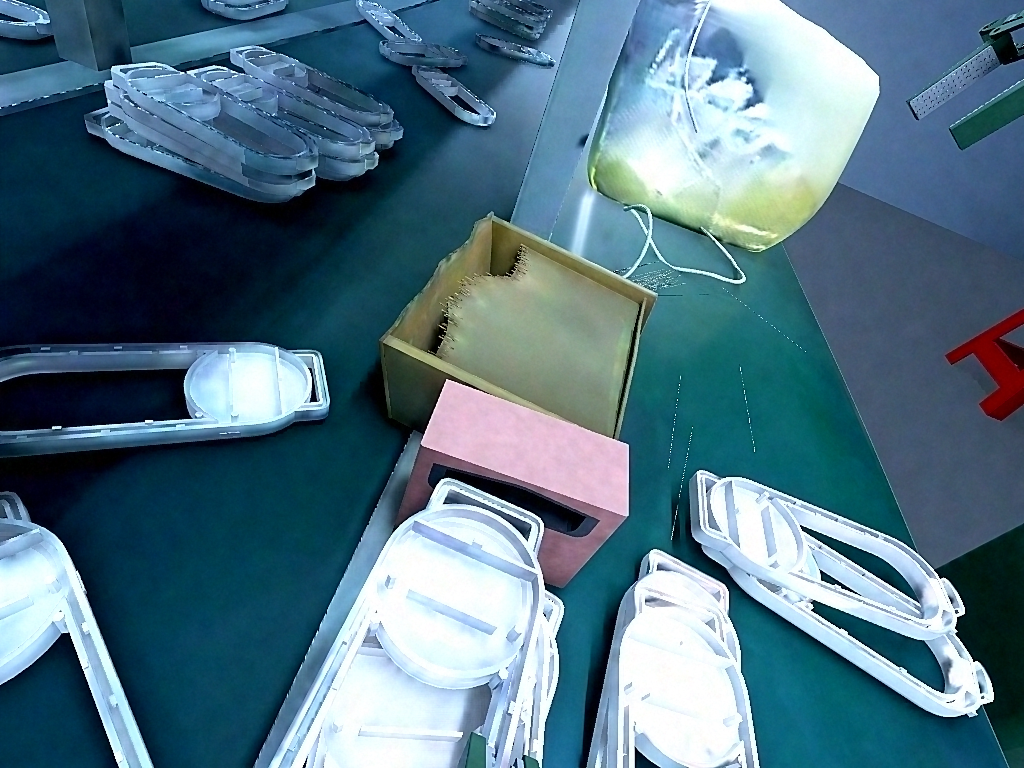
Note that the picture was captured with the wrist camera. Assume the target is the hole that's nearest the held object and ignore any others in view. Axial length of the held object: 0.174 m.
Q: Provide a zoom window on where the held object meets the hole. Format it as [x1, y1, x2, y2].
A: [150, 208, 710, 768]
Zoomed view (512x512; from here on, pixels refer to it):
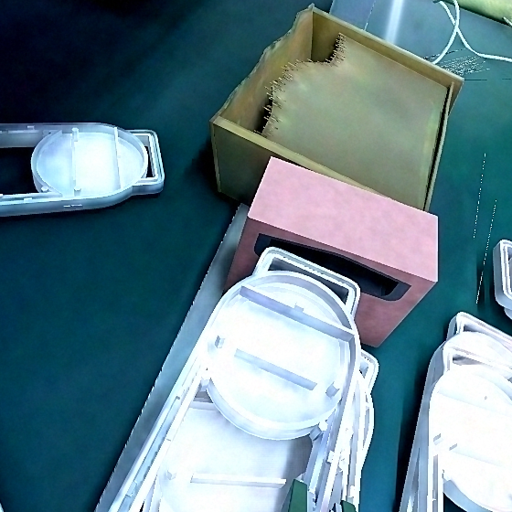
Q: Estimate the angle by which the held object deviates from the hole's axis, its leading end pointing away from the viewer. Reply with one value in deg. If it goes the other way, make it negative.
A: 1.2
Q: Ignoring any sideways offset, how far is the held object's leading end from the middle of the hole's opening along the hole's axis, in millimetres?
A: 5.7 mm
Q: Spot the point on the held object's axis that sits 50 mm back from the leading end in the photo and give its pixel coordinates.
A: (274, 369)
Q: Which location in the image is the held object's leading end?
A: (312, 269)
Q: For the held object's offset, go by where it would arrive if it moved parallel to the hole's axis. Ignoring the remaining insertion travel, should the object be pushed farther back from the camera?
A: Yes.
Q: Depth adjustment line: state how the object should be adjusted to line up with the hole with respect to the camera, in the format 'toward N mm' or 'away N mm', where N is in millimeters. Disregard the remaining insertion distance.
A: away 2.7 mm
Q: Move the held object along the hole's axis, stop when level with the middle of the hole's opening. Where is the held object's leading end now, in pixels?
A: (314, 259)
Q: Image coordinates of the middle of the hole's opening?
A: (332, 267)
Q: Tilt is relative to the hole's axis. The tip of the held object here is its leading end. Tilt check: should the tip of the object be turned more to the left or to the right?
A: left
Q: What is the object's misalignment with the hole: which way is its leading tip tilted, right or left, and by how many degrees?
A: Right, 5.7 degrees
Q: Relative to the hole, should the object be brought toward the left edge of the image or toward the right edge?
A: It should be brought toward the right edge.
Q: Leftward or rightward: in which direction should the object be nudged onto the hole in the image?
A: Rightward
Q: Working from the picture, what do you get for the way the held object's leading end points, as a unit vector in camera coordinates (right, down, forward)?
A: [0.26, -0.61, 0.75]
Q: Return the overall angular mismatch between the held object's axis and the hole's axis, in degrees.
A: 5.8°
